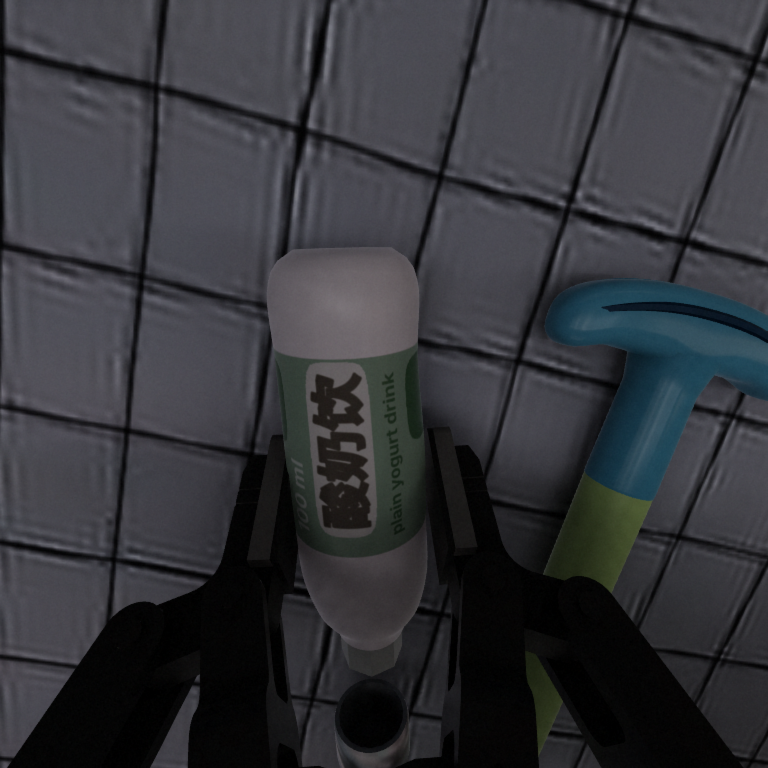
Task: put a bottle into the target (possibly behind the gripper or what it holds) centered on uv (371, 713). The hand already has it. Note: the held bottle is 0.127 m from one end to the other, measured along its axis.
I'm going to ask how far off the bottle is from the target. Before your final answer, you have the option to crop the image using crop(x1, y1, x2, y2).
crop(140, 338, 570, 768)
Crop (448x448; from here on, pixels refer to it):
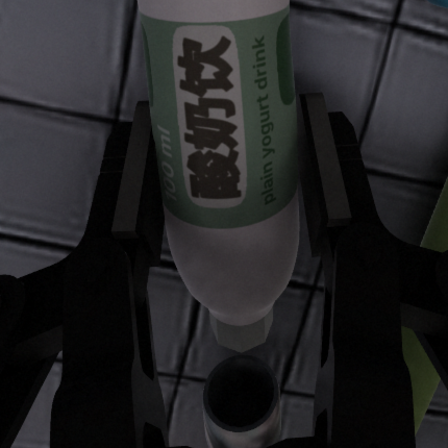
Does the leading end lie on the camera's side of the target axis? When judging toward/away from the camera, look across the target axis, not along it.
no
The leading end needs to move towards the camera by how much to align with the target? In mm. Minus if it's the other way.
4.3
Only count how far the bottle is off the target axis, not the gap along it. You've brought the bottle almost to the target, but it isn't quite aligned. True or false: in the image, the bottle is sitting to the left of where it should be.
False
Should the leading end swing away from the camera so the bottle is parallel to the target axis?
no
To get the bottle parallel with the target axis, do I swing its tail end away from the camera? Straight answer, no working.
yes
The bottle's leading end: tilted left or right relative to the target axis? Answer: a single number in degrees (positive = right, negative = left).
-0.6
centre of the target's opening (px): [241, 390]
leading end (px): [241, 321]
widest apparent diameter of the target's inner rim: 70 px
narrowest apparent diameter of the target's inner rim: 64 px
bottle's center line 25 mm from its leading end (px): [237, 260]
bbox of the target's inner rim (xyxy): [207, 359, 274, 427]
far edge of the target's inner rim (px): [238, 359]
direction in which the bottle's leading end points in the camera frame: [0.04, 0.95, 0.32]
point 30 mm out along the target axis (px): [234, 314]
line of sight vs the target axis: 37.9°
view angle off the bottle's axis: 38.7°
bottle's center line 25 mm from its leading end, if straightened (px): [236, 255]
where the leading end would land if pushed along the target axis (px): [246, 376]
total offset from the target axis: 4.8 mm
